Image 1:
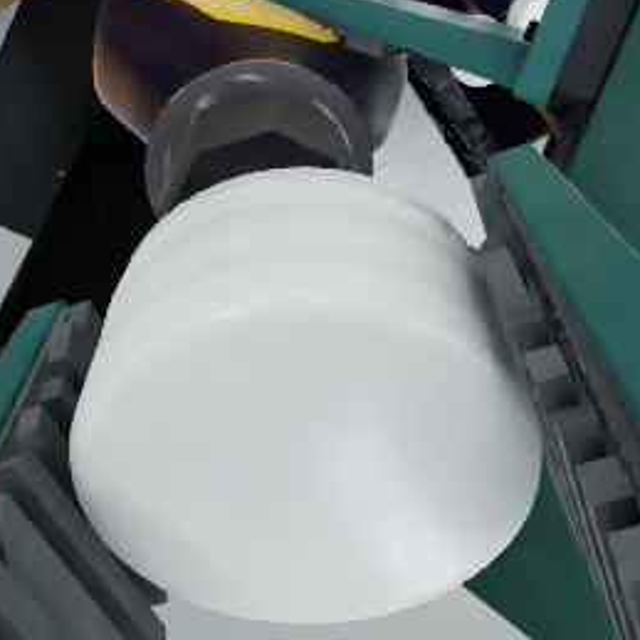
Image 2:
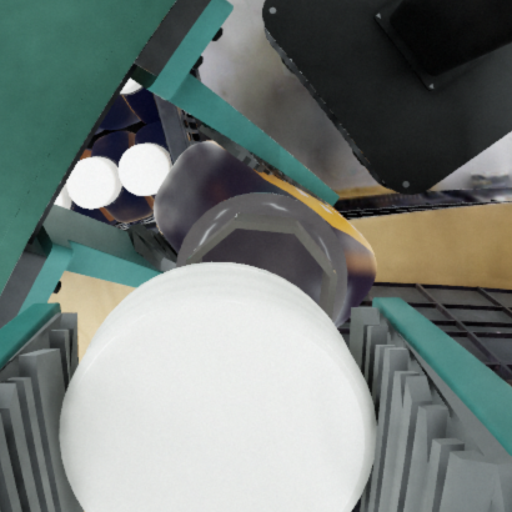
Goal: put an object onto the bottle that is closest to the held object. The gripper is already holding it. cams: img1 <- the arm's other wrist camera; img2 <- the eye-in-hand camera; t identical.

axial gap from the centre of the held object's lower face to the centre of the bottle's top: 34.8 mm
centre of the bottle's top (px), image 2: [259, 298]
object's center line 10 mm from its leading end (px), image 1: [304, 406]
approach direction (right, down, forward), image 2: [0.07, -0.34, 0.94]

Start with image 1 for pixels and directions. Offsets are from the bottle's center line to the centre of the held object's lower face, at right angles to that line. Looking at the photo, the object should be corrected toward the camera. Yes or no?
No

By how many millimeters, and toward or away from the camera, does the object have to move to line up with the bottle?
5.7 mm away from the camera.
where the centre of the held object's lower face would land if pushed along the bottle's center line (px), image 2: [236, 321]
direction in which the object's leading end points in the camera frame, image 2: [-0.04, -0.32, 0.95]
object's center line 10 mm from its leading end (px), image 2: [217, 423]
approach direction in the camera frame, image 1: [-0.08, -0.43, 0.90]
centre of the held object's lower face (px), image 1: [303, 331]
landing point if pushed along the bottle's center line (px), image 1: [279, 185]
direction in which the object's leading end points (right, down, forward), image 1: [0.02, -0.48, 0.88]

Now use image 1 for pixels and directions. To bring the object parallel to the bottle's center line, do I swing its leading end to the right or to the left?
left

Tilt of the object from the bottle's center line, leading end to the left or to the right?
right
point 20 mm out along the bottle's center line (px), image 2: [254, 329]
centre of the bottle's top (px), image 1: [263, 222]
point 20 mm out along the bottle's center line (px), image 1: [271, 299]
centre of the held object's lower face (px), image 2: [217, 392]

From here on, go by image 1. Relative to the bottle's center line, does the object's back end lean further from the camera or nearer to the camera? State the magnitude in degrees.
further, 2°

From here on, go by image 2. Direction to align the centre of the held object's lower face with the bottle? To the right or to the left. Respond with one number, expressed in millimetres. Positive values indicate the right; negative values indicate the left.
3.4
